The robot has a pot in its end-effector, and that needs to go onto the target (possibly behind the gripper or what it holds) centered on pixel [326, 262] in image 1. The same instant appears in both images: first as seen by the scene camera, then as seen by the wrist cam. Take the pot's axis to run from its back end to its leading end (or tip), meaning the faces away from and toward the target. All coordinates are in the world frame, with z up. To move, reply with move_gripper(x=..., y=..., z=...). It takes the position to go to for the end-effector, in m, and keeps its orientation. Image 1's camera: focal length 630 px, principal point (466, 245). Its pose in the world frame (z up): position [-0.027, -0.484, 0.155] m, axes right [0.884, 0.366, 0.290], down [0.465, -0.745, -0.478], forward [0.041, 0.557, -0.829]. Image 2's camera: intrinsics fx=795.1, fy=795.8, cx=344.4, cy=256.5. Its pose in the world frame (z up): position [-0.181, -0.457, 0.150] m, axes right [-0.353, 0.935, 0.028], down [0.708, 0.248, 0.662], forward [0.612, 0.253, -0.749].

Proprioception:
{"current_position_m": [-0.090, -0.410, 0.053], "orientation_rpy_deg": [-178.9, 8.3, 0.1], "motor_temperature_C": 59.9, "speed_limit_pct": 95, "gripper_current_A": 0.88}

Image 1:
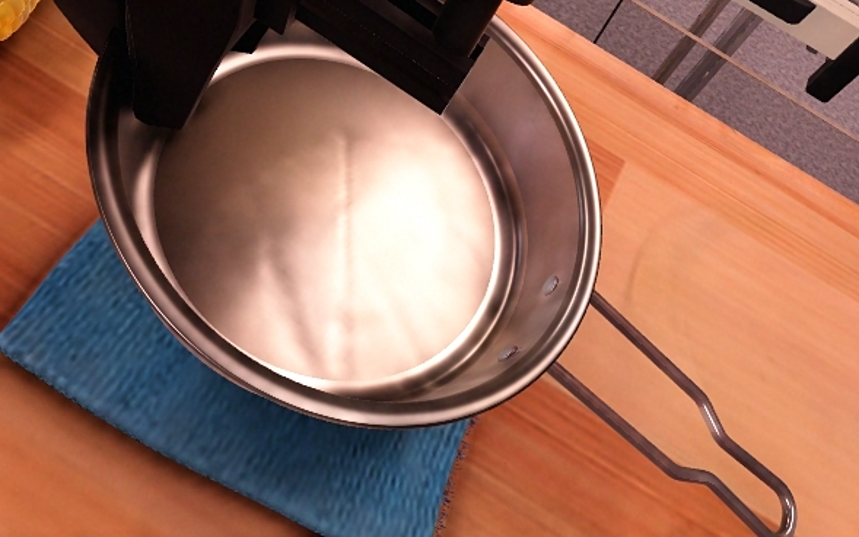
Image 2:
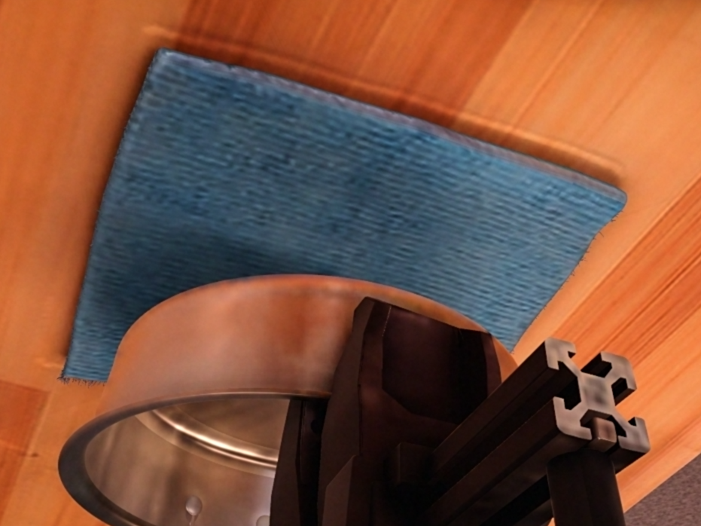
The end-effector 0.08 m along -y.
move_gripper(x=-0.090, y=-0.490, z=0.053)
